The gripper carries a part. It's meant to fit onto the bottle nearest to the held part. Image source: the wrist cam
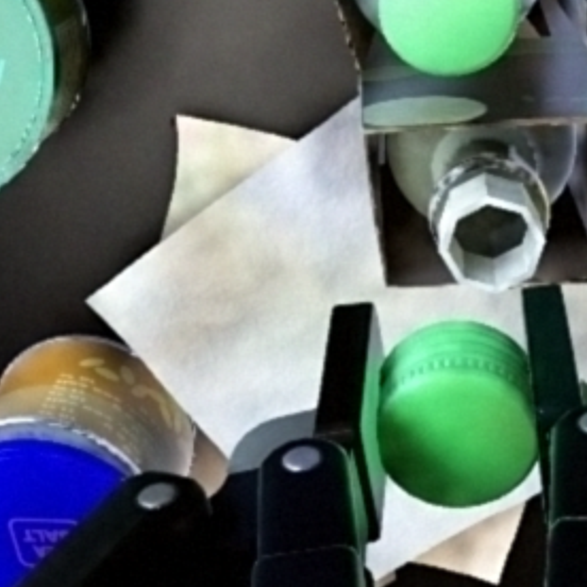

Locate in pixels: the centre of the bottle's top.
(492, 244)
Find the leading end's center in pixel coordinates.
(457, 386)
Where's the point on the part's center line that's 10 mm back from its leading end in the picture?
(458, 419)
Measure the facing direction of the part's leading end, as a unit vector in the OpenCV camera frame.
[-0.01, -0.50, 0.87]
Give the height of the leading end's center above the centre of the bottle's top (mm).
44.8
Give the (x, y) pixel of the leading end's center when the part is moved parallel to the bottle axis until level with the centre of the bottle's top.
(454, 273)
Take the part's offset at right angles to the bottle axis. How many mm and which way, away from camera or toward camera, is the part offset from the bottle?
5.6 mm away from the camera.
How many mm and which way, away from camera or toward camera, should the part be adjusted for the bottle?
5.6 mm toward the camera.
